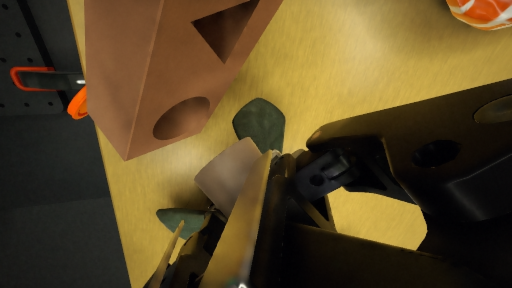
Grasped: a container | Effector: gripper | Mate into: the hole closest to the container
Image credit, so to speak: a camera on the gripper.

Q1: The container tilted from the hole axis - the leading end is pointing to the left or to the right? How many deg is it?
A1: 1° right
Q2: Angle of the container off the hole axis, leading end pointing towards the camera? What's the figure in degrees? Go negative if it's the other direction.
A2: -1
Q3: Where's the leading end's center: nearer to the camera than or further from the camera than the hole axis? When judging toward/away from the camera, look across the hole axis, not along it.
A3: nearer
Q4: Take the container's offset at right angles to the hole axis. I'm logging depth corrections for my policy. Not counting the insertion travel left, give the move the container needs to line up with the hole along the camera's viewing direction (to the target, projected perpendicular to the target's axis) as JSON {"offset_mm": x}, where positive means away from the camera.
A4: {"offset_mm": 9.2}
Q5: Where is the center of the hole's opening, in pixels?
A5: (184, 119)
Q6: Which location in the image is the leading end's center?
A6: (223, 158)
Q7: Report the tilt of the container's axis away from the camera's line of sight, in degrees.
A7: 81
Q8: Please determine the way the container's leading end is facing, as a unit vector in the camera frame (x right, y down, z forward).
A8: [-0.63, -0.77, 0.11]
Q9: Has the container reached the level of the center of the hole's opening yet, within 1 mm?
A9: no
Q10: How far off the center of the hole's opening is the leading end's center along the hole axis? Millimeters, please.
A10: 42.1 mm
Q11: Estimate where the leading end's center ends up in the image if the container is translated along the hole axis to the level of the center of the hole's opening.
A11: (184, 111)
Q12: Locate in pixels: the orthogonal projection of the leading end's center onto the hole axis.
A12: (220, 164)
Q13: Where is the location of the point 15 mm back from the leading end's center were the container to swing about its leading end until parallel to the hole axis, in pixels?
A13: (238, 176)
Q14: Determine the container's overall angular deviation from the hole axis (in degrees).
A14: 1
